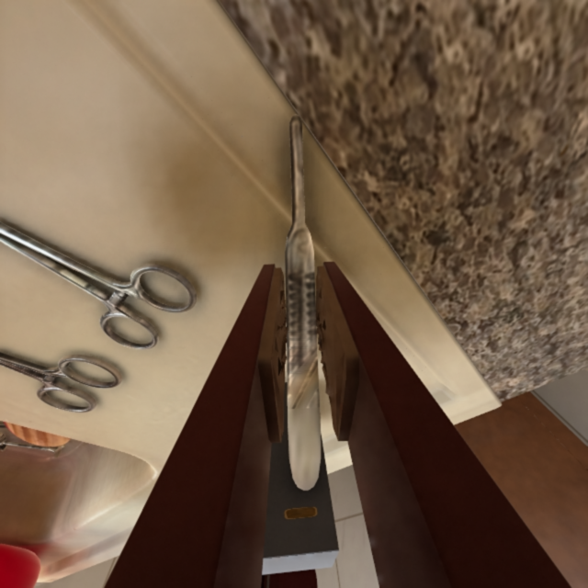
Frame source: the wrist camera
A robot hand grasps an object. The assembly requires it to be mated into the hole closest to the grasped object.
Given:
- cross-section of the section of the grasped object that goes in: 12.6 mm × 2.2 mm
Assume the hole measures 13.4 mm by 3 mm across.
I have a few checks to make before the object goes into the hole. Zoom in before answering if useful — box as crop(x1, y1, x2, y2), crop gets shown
crop(220, 370, 390, 540)
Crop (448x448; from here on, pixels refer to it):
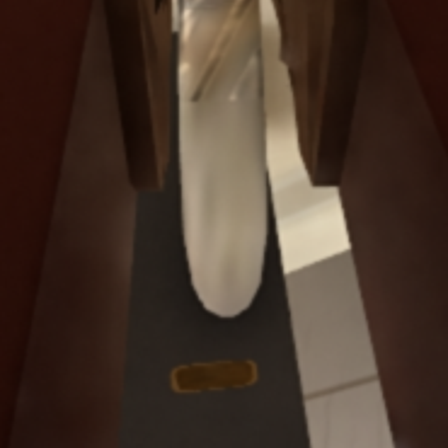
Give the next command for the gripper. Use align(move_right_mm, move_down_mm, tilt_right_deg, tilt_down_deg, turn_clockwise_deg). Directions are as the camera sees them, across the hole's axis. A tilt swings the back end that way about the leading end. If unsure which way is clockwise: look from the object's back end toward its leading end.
align(-2.7, 3.5, -1, 21, -1)
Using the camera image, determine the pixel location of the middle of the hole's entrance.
(214, 375)
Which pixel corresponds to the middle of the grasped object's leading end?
(227, 312)
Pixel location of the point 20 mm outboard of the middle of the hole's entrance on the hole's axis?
(210, 341)
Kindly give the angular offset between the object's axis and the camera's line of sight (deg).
34.7°
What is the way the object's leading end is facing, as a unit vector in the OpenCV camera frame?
[0.03, 0.97, 0.22]
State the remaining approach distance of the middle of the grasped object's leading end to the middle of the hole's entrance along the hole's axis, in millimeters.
Hard to tell from nearly end-on: roughly 12 to 26 mm. A side view would settle it.
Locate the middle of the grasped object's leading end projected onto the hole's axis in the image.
(210, 343)
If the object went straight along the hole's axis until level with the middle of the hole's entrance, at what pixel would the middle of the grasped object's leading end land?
(228, 347)
